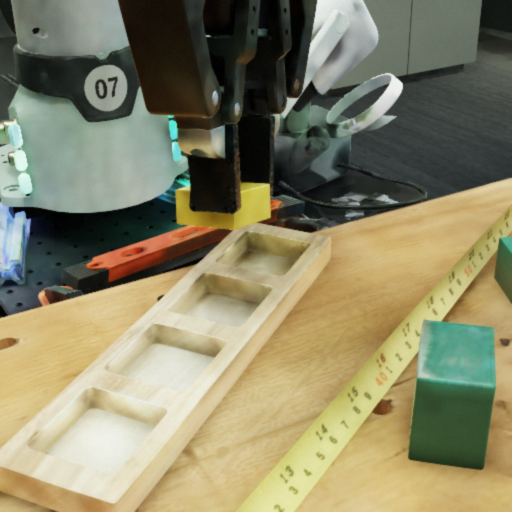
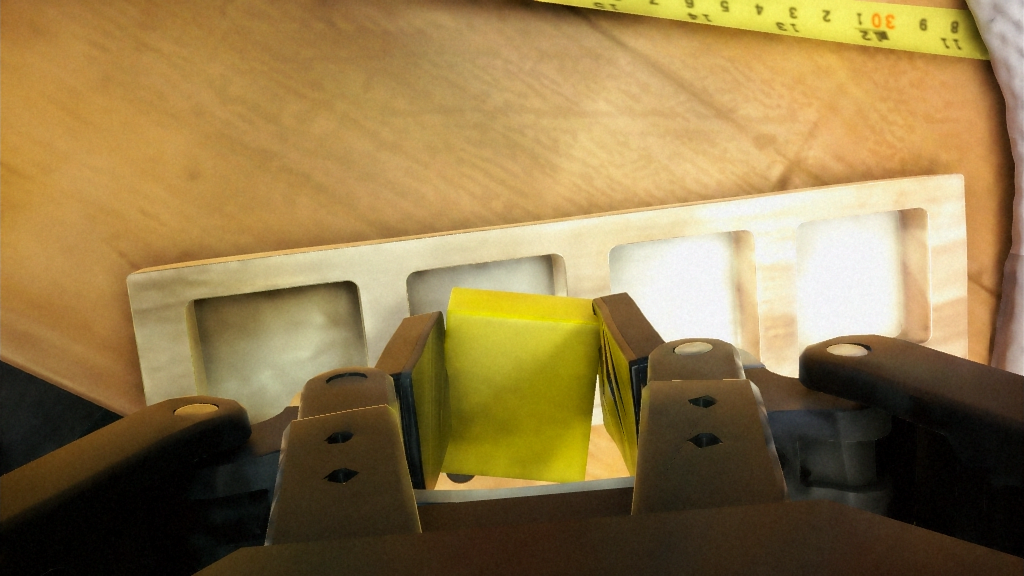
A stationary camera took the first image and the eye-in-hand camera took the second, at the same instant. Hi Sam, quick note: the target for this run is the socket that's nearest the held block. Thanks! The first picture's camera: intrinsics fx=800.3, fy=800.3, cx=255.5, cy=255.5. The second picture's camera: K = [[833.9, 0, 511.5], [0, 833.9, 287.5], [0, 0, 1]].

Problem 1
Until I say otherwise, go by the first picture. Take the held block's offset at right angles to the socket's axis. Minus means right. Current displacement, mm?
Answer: -2.9 mm

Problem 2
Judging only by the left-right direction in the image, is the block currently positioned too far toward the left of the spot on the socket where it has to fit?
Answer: No

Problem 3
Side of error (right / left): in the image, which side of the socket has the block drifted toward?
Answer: Right

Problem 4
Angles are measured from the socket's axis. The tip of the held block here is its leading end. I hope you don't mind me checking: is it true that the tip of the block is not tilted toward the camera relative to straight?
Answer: No

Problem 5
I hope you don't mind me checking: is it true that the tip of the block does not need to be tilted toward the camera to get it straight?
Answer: Yes

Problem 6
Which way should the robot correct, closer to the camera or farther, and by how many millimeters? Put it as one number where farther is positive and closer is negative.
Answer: -0.8 mm

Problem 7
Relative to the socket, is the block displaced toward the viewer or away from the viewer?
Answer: Away from the viewer
